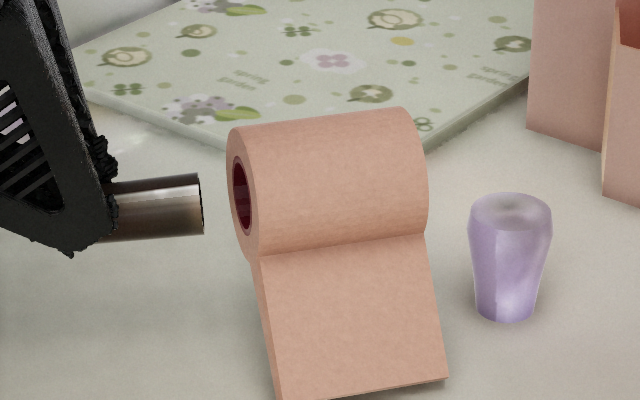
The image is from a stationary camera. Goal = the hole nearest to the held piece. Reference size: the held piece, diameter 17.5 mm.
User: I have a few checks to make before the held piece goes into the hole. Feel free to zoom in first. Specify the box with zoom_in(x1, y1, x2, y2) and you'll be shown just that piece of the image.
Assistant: zoom_in(70, 140, 260, 330)
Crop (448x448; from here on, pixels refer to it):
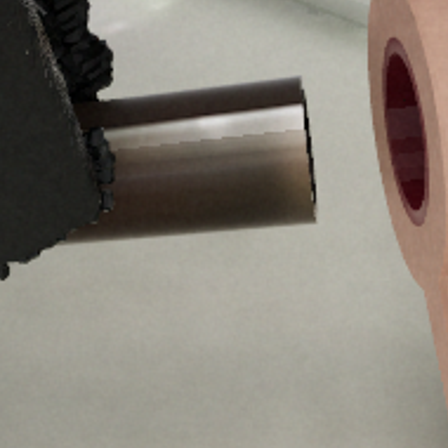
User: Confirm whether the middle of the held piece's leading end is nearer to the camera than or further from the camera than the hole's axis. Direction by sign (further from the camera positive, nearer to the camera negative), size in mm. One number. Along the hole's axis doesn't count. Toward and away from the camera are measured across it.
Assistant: 0
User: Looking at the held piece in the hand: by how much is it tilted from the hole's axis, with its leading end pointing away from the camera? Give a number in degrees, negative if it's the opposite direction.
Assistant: -13
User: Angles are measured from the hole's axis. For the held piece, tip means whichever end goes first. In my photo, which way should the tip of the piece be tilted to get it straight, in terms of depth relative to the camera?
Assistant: Away from the camera
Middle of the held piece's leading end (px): (309, 149)
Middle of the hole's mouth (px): (405, 131)
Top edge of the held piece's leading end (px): (301, 74)
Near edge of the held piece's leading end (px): (306, 149)
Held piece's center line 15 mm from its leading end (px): (181, 163)
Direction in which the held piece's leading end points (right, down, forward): [0.99, -0.11, 0.03]
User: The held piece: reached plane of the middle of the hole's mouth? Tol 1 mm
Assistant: No
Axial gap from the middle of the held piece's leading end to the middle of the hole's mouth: 12 mm
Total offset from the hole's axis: 1 mm
